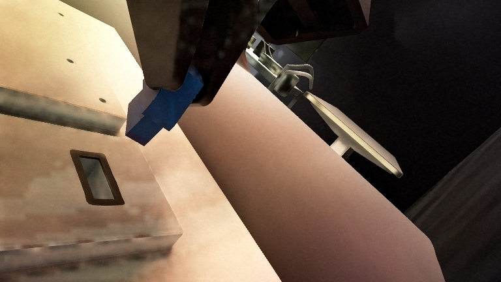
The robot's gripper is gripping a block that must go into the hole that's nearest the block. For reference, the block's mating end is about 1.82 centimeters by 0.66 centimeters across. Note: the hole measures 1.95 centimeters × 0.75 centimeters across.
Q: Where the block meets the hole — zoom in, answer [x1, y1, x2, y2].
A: [0, 0, 260, 260]
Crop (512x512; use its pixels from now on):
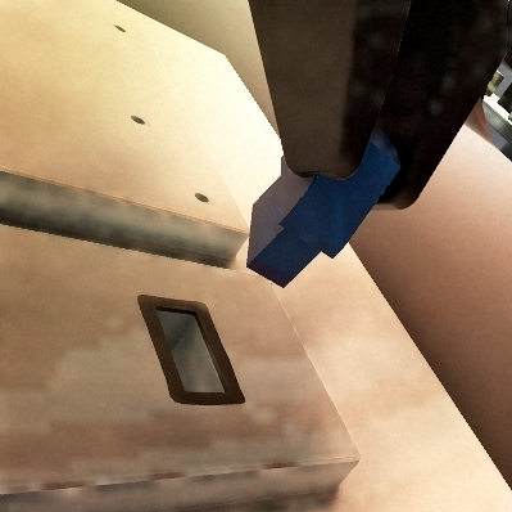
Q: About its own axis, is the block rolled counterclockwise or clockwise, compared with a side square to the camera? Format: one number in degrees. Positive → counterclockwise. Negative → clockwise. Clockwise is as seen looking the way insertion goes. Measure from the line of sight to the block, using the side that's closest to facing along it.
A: 20.6
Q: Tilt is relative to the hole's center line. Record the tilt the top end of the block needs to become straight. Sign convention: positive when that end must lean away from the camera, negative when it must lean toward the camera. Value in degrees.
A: 1.7°
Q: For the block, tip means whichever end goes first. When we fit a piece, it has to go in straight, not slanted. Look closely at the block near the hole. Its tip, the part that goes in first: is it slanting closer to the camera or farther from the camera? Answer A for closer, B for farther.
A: B
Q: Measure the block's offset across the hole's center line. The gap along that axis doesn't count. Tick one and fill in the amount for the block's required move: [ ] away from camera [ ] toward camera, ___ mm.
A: Toward camera, 3.8 mm
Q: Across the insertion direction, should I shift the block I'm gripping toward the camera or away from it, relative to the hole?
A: I should shift it toward the camera.
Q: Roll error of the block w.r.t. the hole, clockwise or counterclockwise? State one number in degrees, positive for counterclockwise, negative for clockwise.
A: -20.9
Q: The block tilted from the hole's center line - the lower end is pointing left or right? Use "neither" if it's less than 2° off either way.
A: Left
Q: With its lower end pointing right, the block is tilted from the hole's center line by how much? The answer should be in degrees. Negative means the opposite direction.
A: -9.0
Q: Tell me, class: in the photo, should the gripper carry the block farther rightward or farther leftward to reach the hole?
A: It should carry it farther leftward.
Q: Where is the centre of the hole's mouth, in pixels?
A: (191, 348)
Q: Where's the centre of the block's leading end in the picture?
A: (267, 244)
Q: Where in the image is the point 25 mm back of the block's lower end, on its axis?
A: (372, 137)
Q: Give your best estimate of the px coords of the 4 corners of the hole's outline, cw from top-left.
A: (153, 305), (196, 311), (230, 393), (184, 392)
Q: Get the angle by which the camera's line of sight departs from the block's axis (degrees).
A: 62.4°
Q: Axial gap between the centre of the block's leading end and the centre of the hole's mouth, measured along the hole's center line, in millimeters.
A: 21.7 mm
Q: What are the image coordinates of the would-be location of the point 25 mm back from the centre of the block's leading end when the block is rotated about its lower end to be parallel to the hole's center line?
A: (351, 119)
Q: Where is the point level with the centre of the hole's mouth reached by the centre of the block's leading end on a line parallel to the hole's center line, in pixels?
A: (203, 338)
